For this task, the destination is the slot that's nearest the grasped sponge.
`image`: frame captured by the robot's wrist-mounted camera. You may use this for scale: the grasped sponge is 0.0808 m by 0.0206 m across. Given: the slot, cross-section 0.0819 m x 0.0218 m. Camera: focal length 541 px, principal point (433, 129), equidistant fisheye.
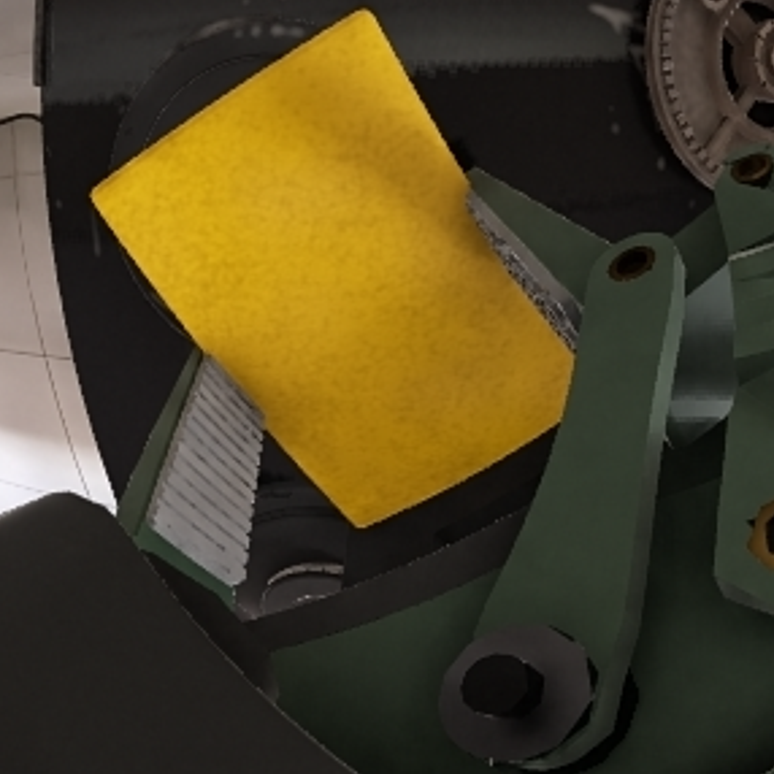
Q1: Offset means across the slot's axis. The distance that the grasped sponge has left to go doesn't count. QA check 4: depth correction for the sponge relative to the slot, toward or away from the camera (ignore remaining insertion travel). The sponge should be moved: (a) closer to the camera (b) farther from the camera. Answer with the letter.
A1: a
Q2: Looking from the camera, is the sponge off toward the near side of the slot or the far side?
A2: Far side
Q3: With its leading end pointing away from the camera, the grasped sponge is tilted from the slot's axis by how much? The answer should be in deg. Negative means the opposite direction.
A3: 5
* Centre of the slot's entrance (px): (549, 492)
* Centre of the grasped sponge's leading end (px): (473, 453)
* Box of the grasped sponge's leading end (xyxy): [358, 364, 604, 533]
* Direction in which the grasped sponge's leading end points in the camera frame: [0.52, 0.85, 0.12]
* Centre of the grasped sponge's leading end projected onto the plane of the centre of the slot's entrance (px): (515, 501)
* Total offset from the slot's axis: 12.0 mm
